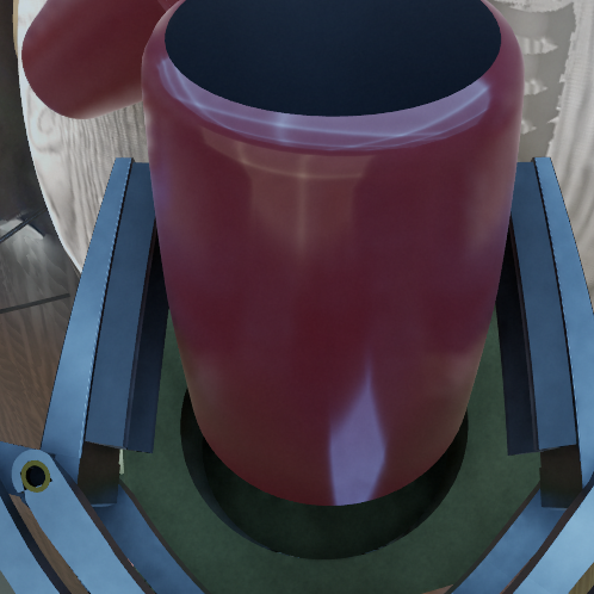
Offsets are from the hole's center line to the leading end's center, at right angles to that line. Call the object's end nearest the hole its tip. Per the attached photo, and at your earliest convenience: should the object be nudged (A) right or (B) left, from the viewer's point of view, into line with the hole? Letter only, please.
B
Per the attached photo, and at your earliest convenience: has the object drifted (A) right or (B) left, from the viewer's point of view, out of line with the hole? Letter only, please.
A
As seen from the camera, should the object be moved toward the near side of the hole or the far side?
near
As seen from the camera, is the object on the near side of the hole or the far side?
far
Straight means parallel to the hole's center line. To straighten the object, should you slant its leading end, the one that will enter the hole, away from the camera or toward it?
away
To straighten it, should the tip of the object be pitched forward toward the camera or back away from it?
The tip should be pitched back away from the camera.
